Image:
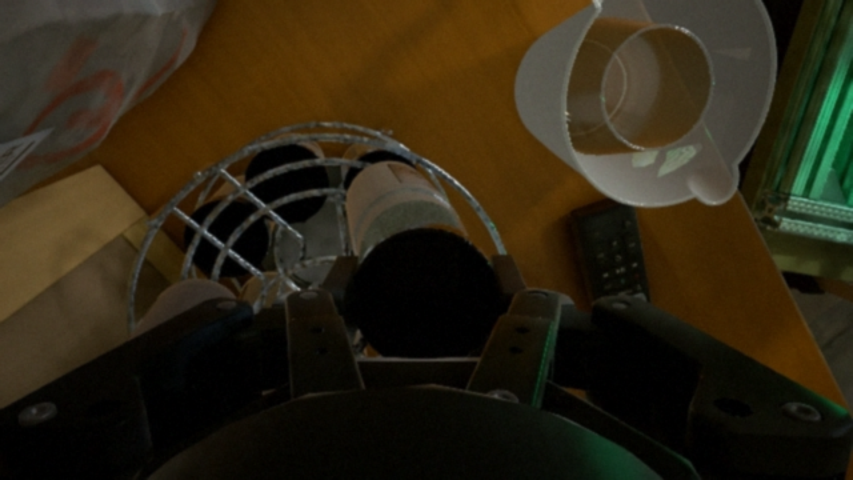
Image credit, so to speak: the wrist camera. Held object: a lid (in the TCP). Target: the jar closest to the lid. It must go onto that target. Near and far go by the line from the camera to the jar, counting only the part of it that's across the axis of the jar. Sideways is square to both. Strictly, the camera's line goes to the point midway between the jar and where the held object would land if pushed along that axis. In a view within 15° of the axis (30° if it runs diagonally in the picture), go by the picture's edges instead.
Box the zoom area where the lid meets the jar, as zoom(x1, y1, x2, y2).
zoom(320, 160, 560, 400)
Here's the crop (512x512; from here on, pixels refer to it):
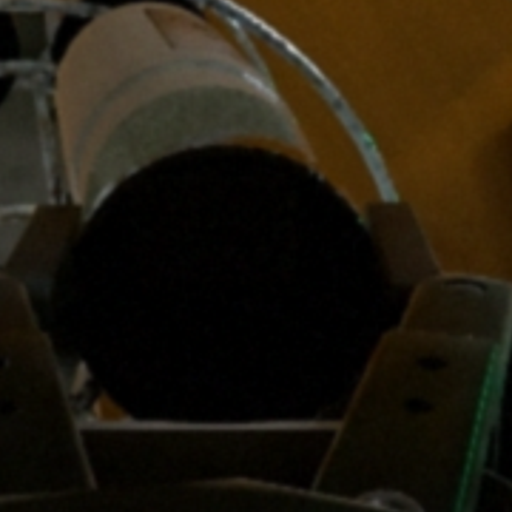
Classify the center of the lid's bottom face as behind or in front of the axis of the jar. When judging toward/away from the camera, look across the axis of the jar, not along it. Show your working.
Leading end at [224, 275], jar at [192, 178]
Gap along the axis ≈ 30.2 mm
Pushed straight on, it lands at [194, 215]
Its miss has a component of 34.0 px away from the viewer
Scale that way ≈ 5.38 px/mm
Offset = 34.0 / 5.38 = 6.3 mm
=> behind
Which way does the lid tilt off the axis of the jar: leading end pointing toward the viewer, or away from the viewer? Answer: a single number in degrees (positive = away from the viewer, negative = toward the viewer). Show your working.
Leading end at [224, 275]
10 mm back along its center line: [225, 295]
If it were straight, that would be at [236, 300]
The difference has a component of 8.4 px toward the viewer
At about 6.36 px/mm, that's 8.4 / 6.36 = 1.3 mm
Its tail end leans asin(1.3 / 10) = 7° that way, so its leading end points away from the viewer
=> 7
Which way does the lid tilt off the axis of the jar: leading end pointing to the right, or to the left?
right
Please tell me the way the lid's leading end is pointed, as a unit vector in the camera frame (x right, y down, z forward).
[-0.02, -0.20, 0.98]
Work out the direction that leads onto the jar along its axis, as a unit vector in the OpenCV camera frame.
[-0.18, -0.27, 0.95]
